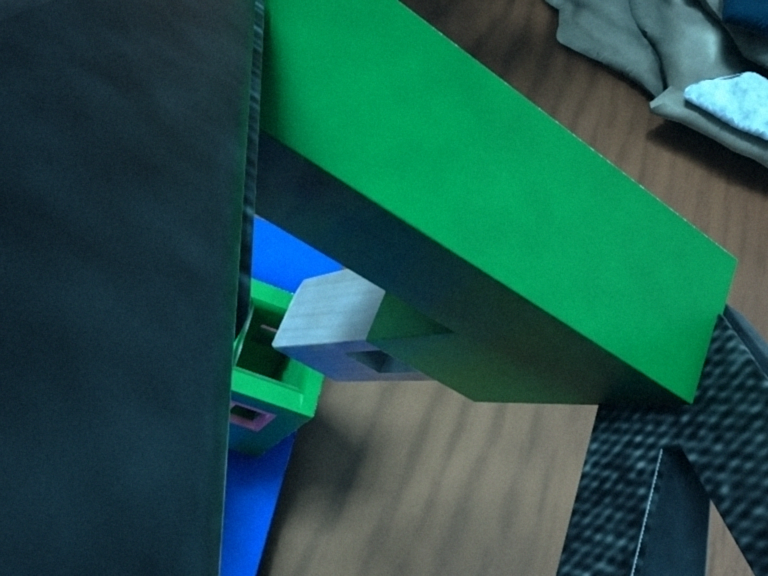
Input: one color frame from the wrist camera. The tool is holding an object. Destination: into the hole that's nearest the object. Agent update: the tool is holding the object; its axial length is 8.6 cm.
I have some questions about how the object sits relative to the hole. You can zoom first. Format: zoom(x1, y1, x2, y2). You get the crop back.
zoom(110, 140, 520, 550)
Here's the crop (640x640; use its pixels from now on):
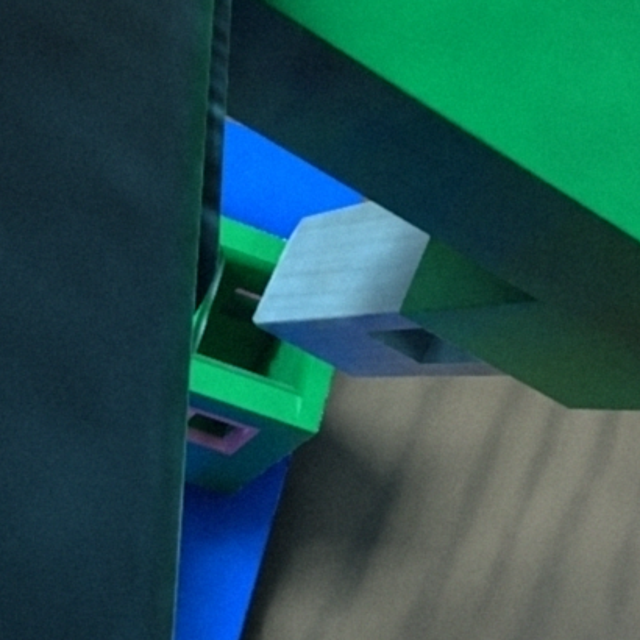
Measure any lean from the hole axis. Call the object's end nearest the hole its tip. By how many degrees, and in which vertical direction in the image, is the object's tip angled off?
13° up
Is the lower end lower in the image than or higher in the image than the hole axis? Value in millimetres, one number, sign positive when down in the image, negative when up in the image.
7
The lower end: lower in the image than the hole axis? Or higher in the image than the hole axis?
Lower
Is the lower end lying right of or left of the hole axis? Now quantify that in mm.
Left, 2 mm
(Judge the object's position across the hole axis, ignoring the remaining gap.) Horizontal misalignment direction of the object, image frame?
left
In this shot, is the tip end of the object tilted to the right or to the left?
It's tilted to the left.
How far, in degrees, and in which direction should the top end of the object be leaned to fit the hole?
9° to the left
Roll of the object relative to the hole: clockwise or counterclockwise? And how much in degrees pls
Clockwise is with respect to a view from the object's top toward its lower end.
Clockwise, 5 degrees
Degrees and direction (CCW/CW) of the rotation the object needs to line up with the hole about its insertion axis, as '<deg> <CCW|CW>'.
5 CCW
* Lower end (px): (307, 300)
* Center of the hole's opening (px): (261, 320)
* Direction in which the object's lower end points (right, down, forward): [-0.49, 0.10, 0.86]
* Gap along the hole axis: 30 mm
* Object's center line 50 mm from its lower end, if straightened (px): (469, 132)
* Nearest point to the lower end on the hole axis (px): (325, 250)
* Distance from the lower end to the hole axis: 7 mm
